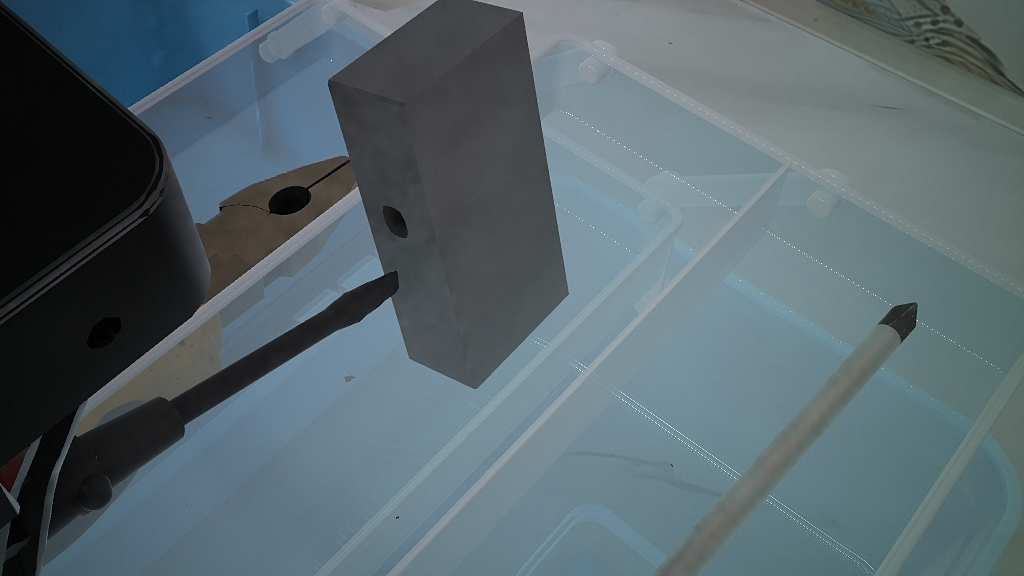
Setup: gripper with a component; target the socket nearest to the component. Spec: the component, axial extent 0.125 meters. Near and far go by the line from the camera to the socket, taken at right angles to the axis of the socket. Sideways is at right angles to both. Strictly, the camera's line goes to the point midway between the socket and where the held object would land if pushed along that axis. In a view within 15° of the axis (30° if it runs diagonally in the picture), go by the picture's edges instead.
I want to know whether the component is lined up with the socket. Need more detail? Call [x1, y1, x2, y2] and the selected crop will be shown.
[230, 140, 480, 390]
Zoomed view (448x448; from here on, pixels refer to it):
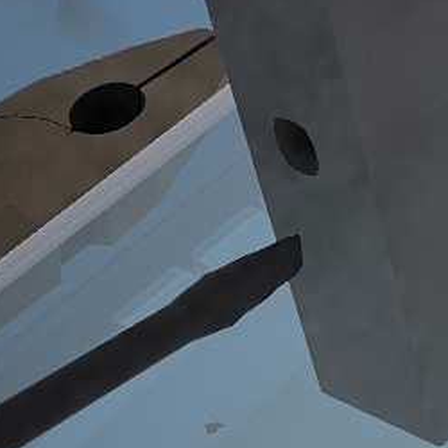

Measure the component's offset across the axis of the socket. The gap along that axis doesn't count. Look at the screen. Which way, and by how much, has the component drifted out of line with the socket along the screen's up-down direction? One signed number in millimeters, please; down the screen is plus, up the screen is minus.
+8 mm

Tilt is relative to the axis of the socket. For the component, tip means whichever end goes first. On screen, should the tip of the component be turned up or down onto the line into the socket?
up

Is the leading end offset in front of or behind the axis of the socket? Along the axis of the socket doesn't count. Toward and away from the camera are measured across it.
behind

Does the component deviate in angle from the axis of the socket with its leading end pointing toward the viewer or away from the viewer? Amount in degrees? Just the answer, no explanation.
away, 6 degrees
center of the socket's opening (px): [296, 147]
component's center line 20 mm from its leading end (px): [148, 342]
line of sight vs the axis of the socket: 60 degrees
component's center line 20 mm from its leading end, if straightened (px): [161, 375]
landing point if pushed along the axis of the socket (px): [330, 223]
